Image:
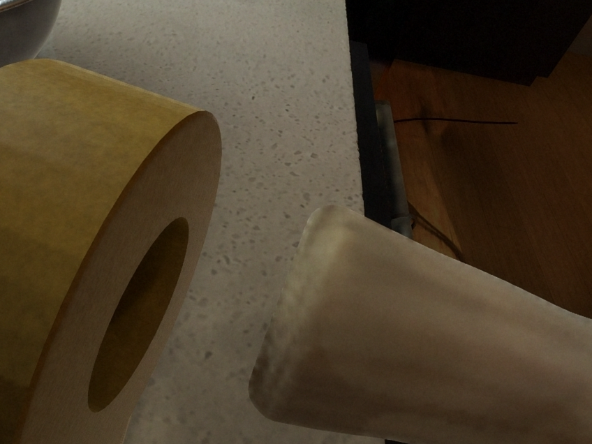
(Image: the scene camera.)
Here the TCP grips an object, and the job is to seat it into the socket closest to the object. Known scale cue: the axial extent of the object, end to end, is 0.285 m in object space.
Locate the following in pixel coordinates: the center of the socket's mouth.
(146, 309)

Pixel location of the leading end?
(278, 297)

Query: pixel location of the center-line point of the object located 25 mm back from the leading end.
(399, 344)

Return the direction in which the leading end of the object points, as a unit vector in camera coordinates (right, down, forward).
[-0.93, -0.34, 0.13]

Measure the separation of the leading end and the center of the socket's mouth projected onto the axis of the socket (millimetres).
28

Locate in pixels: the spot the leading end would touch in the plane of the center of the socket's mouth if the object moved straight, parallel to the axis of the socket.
(151, 248)

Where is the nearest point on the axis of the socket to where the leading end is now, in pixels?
(256, 354)

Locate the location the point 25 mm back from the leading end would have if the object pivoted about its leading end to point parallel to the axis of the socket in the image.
(399, 344)

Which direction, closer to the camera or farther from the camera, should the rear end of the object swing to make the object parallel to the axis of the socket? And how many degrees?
0°

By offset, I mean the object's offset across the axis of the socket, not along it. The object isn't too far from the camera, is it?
No, it isn't.

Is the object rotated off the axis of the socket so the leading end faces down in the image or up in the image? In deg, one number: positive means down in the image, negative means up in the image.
0
